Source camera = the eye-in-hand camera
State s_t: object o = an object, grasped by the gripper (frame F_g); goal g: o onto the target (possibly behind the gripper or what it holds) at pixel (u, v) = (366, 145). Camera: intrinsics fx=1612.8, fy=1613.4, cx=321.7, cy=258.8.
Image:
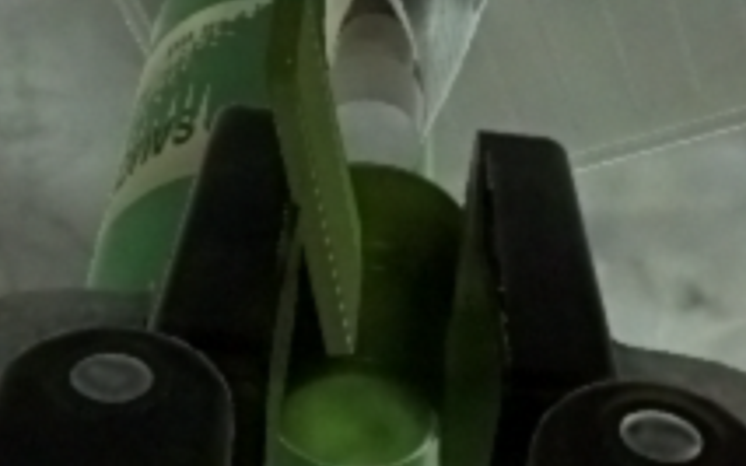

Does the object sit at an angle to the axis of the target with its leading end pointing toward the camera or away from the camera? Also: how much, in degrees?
toward, 5°

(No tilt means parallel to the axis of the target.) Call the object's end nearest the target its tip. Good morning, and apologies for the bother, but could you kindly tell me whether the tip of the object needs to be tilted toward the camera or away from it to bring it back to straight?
Away

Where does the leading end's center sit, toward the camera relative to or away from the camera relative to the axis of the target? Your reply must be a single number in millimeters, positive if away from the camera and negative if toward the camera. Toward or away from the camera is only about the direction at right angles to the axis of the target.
-2.5
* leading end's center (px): [366, 227]
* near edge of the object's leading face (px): [371, 148]
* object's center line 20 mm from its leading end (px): [352, 419]
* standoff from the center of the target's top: 14.6 mm
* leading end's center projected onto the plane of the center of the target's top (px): [372, 123]
